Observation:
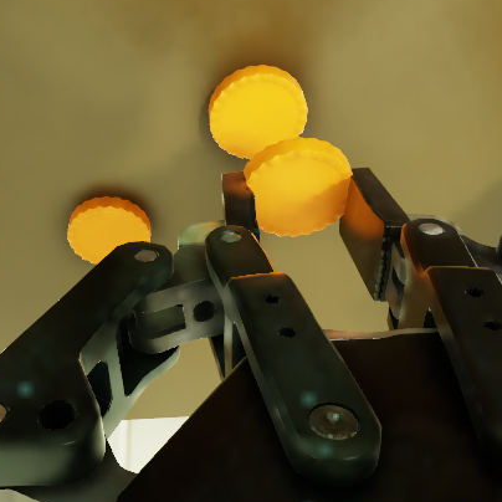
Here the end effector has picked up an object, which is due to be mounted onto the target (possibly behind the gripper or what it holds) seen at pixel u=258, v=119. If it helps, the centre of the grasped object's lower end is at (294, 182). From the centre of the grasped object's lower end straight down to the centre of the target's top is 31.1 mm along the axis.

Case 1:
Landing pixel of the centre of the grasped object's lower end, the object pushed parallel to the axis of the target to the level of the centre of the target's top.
(278, 123)

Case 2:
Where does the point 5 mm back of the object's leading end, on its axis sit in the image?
(296, 193)

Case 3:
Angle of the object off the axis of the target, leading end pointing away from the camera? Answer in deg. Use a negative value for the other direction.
-1.4

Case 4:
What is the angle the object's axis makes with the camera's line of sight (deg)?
41.0°

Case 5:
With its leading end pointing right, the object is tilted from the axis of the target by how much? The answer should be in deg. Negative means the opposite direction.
1.8

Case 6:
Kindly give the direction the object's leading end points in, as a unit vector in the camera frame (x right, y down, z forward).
[0.00, -0.71, 0.70]

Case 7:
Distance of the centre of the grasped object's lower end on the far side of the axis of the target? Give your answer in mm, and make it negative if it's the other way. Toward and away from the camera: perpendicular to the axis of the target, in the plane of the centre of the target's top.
3.6
